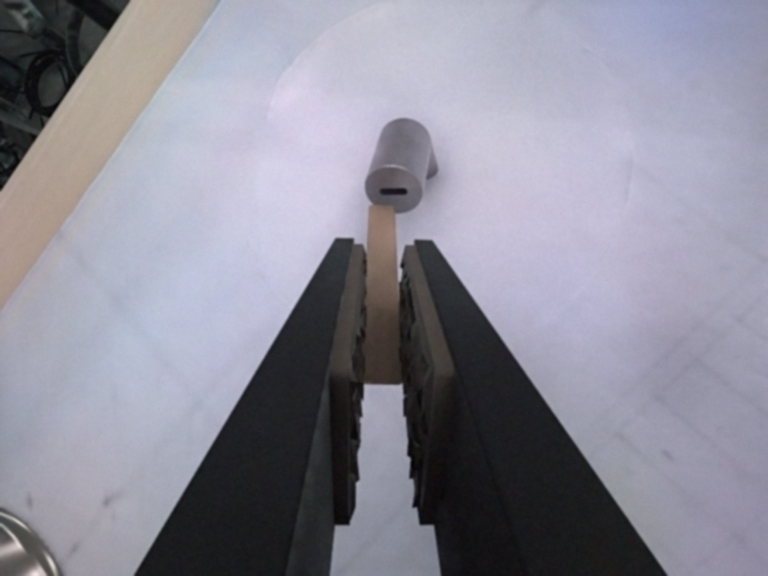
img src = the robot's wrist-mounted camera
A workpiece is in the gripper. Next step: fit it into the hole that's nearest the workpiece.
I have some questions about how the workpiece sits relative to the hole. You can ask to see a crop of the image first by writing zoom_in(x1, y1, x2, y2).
zoom_in(320, 150, 460, 290)
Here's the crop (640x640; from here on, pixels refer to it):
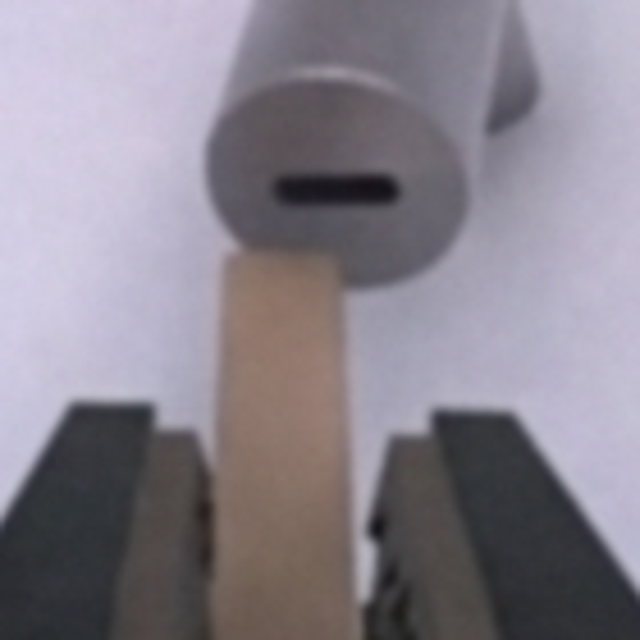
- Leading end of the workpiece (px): [282, 259]
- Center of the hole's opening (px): [335, 190]
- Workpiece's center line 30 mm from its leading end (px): [283, 549]
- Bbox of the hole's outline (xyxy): [271, 173, 400, 206]
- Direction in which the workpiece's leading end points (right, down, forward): [-0.01, -0.72, 0.70]
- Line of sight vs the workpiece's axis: 33°
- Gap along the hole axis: 4.0 mm
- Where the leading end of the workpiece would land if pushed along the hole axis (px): [292, 222]
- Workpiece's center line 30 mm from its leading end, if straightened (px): [194, 596]
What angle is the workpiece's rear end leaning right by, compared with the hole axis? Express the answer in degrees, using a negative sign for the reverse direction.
+8
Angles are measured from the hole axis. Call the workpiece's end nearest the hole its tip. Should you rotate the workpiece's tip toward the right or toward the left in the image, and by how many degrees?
Toward the right, 8°
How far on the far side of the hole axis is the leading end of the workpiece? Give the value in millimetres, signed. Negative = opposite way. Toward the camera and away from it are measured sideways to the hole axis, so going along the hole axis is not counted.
+3.9
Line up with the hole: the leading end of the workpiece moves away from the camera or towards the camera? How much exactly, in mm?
Towards, 3.9 mm
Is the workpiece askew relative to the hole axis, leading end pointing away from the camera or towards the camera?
Away
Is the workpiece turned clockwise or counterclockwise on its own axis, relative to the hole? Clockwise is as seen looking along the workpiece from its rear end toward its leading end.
Clockwise
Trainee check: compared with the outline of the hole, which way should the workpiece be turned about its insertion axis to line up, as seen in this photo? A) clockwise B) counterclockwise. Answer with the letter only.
B
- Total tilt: 14°
